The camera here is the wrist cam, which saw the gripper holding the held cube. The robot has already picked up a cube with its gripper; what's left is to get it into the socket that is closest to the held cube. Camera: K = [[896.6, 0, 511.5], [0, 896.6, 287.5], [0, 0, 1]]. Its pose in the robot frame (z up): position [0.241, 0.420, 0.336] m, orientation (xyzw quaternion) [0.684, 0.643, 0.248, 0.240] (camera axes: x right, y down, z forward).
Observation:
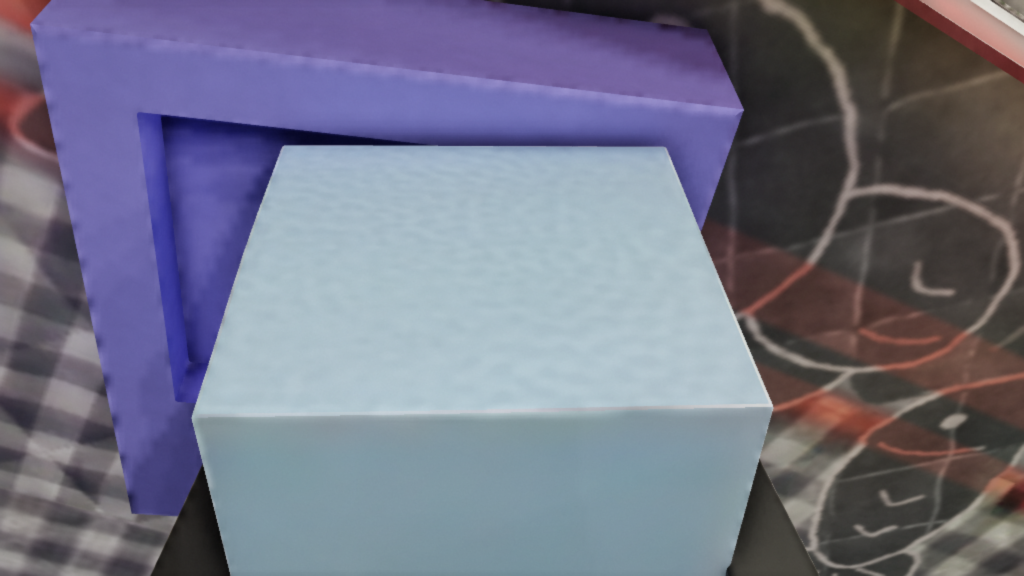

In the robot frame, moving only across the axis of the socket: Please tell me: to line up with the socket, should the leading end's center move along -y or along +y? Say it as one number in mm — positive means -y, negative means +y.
+23.4
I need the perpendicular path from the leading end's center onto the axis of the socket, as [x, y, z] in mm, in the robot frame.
[-0.5, -23.4, 0.0]
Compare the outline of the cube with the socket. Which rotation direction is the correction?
Clockwise
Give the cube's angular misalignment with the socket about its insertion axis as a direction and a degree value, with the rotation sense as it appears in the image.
anticlockwise 7 deg
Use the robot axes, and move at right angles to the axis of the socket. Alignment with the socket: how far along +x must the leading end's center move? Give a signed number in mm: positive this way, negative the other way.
-0.5
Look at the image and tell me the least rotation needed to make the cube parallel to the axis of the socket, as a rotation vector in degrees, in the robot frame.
[1, 4, 0]
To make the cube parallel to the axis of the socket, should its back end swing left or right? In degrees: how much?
1° left
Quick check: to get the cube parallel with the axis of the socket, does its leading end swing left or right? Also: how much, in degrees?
1° right
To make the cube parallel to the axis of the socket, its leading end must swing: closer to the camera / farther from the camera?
closer
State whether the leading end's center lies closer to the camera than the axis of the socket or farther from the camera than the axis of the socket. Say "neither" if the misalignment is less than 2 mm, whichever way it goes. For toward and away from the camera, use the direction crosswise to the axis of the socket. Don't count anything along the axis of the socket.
closer
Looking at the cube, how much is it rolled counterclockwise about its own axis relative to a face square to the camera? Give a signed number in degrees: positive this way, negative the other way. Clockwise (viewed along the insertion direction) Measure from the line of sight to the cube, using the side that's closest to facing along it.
-2
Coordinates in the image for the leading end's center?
[475, 302]
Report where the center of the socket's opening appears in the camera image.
[343, 292]
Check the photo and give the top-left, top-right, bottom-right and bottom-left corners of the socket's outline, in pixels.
[135, 111], [551, 157], [496, 425], [175, 401]
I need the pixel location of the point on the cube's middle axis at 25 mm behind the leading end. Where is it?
[478, 401]
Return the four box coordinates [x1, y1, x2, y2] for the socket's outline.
[135, 111, 551, 425]
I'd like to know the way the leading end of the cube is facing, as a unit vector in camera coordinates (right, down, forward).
[-0.05, -0.58, 0.81]
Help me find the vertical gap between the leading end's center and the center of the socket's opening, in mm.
4.1
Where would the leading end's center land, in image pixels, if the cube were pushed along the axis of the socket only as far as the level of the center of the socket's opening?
[475, 286]
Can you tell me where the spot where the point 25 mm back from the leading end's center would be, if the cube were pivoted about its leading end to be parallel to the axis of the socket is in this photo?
[475, 410]
